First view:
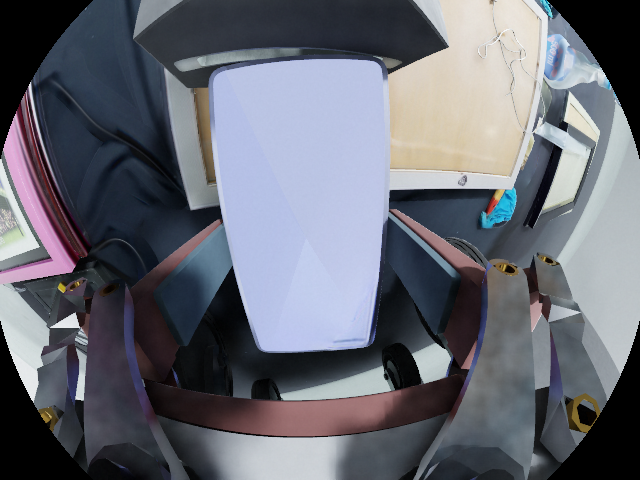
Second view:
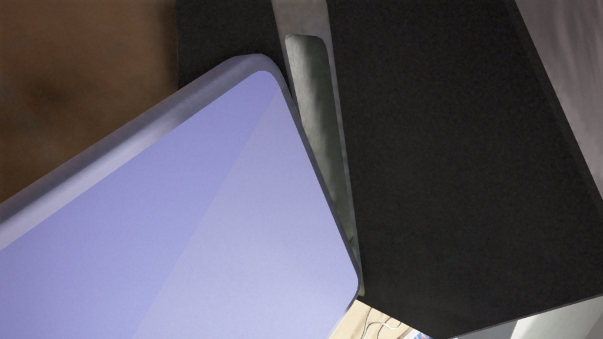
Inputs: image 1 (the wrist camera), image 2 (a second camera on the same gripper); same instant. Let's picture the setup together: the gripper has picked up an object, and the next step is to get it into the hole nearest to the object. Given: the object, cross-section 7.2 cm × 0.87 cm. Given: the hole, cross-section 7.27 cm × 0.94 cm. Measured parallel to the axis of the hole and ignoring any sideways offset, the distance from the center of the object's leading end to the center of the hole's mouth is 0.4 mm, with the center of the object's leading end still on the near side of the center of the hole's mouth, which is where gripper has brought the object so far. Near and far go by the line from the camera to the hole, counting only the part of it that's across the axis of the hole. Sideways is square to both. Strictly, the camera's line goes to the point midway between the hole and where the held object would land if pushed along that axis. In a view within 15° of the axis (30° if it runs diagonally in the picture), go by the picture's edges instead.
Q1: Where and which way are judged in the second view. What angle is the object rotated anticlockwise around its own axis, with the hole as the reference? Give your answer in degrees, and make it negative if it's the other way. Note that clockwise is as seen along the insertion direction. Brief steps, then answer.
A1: Across its leading end, its midline runs from [262, 54] to [354, 275]
Matched to the hole, that would run from [288, 54] to [334, 266]
So it's rolled about 12° anticlockwise
=> +12

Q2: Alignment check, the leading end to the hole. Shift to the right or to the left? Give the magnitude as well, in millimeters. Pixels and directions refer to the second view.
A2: 2.3 mm right

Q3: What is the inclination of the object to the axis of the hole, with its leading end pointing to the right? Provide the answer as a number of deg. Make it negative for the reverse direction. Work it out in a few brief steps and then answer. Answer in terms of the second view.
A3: Leading end at [316, 184]
30 mm back along its center line: [231, 276]
If it were straight, that would be at [234, 277]
The difference has a component of 3.5 px to the left
At about 4.96 px/mm, that's 3.5 / 4.96 = 0.7 mm
Its rear end leans asin(0.7 / 30) = 1° that way, so its leading end points to the right
=> +1

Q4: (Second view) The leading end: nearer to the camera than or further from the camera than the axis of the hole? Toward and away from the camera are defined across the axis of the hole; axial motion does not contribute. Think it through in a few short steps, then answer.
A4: The second view: leading end at [316, 184], hole at [330, 184]
The first view: leading end at [296, 58], hole at [294, 53]
Let g be the gap along the axis, d the offset away from the second view's camera, and s the offset to the right in the second view
s ≈ -2.3 mm
In the second view it looks 2.2 mm out along the axis: 0.82 g + 0.58 d + 0.01 s = 2.2
In the first view it looks 0.7 mm across the axis (right is positive): 0.71 d + 0.71 s = 0.7
Solving: g = 0.4 mm, d = 3.3 mm
=> Further

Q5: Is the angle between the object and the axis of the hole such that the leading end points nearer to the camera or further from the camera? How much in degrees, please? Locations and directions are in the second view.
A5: 1° nearer
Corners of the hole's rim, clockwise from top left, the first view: [196, 57], [384, 58], [374, 64], [201, 66]
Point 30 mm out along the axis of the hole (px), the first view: [297, 124]
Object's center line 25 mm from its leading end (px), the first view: [298, 114]
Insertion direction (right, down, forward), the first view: [-0.05, -0.93, -0.37]
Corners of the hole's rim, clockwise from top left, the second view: [283, 32], [325, 36], [359, 279], [332, 267]
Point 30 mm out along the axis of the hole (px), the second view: [248, 280]
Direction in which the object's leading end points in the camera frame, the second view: [0.60, -0.60, 0.53]
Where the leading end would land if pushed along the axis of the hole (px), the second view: [317, 183]
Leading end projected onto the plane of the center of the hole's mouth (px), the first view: [296, 57]

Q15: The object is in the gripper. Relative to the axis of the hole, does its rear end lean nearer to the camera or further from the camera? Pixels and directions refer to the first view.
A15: Further

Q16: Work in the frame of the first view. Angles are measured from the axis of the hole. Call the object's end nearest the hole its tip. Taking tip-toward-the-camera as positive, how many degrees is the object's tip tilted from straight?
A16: 2 degrees
